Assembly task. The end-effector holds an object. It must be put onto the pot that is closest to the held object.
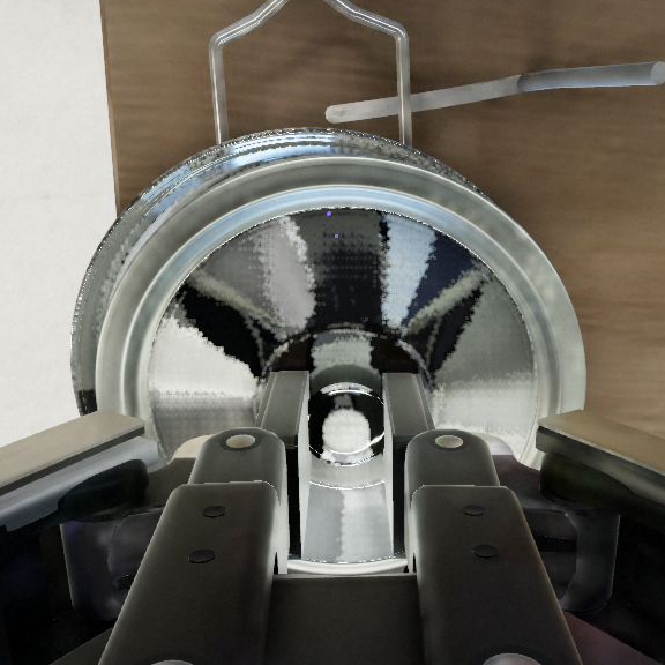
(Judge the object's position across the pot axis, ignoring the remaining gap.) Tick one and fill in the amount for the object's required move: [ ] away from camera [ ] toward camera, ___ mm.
Toward camera, 3.5 mm

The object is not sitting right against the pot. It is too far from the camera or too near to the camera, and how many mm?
Too far from the camera, by 3.5 mm.

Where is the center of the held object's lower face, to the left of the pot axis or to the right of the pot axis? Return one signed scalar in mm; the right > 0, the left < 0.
5.3

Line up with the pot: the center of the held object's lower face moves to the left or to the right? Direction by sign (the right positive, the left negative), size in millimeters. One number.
-5.3

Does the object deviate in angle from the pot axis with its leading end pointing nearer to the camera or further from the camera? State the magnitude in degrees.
1 deg nearer

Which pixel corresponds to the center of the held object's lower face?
(345, 402)

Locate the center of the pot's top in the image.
(320, 384)

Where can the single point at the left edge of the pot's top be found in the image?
(69, 377)

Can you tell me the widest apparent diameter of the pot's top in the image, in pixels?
491

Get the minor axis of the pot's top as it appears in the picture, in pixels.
452

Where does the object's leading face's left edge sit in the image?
(136, 396)

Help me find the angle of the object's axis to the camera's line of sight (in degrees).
24

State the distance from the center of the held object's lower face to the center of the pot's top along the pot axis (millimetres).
0.8

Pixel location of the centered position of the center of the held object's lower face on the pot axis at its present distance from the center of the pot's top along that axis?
(320, 386)

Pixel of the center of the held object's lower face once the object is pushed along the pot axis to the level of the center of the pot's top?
(345, 401)
